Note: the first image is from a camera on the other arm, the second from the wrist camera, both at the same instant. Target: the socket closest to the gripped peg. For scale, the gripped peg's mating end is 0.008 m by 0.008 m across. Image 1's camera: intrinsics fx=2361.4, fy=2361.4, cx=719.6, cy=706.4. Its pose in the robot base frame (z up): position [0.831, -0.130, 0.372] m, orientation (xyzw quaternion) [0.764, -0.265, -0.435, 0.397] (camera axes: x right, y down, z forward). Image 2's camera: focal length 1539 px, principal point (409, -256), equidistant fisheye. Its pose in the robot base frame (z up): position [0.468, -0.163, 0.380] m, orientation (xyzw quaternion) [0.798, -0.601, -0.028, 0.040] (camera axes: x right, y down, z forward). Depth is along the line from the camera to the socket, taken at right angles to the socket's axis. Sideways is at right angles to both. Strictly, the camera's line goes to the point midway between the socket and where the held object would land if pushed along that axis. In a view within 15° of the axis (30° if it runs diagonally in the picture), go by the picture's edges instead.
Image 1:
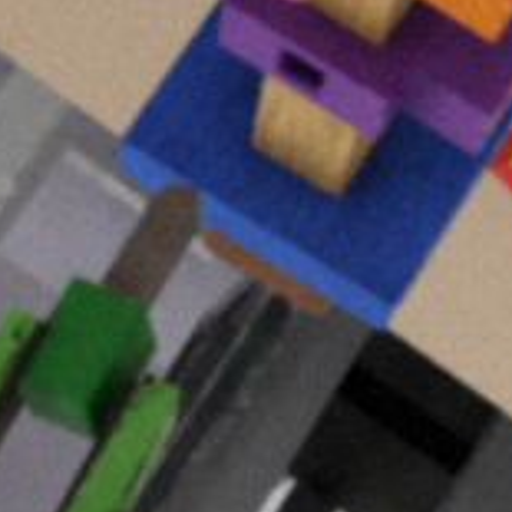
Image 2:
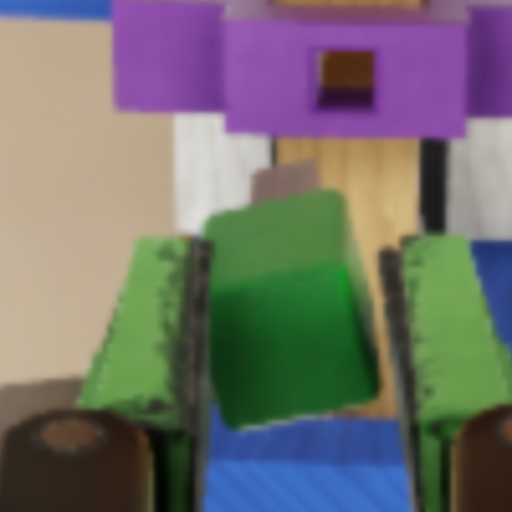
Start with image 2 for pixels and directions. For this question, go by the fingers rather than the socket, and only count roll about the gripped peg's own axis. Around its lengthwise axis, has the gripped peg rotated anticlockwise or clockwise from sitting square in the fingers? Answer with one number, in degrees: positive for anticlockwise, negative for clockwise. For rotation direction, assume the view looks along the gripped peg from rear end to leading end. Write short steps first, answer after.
Across its leading end, its midline runs from (269, 186) to (314, 176)
Square in the fingers, that would run from (268, 181) to (315, 181)
So it's rolled about 14° anticlockwise
=> 14
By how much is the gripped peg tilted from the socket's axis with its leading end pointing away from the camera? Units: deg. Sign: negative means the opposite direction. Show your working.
If it were straight, the gripped peg would be seen about 22° from end-on
It's seen about 19° from end-on
Its rear end leans 22 - 19 = 3° nearer to the camera, so its leading end points further from the camera
=> 3
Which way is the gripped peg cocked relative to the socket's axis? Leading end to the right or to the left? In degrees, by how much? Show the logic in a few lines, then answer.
Leading end at (292, 181)
50 mm back along its center line: (284, 345)
If it were straight, that would be at (256, 370)
The difference has a component of 23.8 px to the right
At about 10.46 px/mm, that's 23.8 / 10.46 = 2.3 mm
Its rear end leans asin(2.3 / 50) = 3° that way, so its leading end points to the left
=> Left, 3°
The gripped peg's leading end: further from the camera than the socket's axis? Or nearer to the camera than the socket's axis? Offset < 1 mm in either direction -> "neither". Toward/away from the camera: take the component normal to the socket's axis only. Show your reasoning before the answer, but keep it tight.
Image 2: leading end at (292, 181), socket at (344, 80)
Image 1: leading end at (188, 192), socket at (301, 72)
Let g be the gap along the axis, d the offset away from image 2's camera, and s the offset to the right in image 2
s ≈ -4.9 mm
In image 2 it looks 13.6 mm out along the axis: 0.31 g + 0.95 d + 0.03 s = 13.6
In image 1 it looks 30.9 mm out along the axis: 0.9 g + 0.43 d - 0.01 s = 30.9
Solving: g = 32.4 mm, d = 3.9 mm
=> Further
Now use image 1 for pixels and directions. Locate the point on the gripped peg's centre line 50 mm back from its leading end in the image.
(60, 402)
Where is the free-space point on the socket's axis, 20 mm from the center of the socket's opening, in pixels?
(248, 151)
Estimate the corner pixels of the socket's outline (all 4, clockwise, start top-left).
(282, 48), (324, 74), (319, 96), (278, 70)
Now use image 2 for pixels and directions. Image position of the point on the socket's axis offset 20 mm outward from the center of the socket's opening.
(339, 127)
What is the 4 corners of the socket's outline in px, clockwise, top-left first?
(312, 49), (377, 50), (376, 111), (313, 110)
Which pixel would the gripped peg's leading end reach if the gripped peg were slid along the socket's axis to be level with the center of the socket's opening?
(307, 99)
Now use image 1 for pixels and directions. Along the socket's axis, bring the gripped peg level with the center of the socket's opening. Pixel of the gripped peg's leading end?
(275, 64)
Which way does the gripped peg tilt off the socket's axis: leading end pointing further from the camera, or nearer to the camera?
Further
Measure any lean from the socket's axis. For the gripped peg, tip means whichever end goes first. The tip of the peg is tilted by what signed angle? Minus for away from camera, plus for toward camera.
-4°
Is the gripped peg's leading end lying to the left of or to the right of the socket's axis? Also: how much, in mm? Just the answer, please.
Left, 4.8 mm
